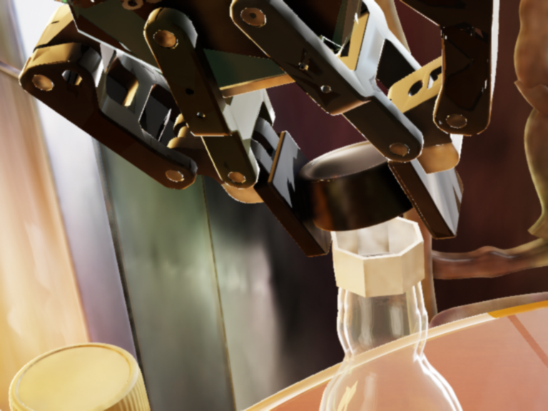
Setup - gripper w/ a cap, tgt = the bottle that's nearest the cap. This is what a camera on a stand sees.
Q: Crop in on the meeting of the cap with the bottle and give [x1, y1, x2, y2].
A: [270, 130, 440, 300]
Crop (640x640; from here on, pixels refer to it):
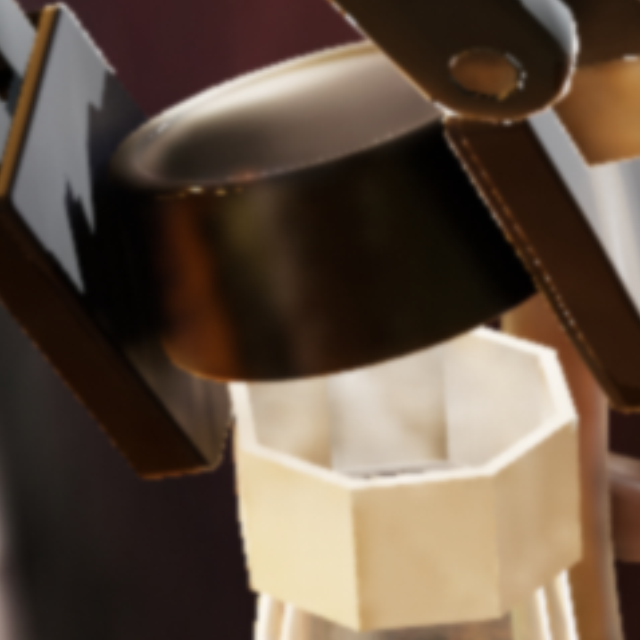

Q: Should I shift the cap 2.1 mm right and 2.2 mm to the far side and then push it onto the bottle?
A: Not yet. Swing the cap's rear end 12.4° right and 8.5° to the near side, pivoting on its lower end. Then make that move, and push it straight on.
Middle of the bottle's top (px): [399, 398]
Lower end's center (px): [368, 299]
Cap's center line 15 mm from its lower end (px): [318, 130]
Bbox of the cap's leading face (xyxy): [167, 214, 575, 391]
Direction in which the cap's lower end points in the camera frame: [0.30, 0.91, 0.29]
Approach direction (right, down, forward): [0.10, 0.89, 0.45]

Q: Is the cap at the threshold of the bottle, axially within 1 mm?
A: No
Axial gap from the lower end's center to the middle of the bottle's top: 10.6 mm
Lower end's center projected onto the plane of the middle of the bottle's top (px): [375, 412]
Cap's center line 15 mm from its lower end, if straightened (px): [358, 133]
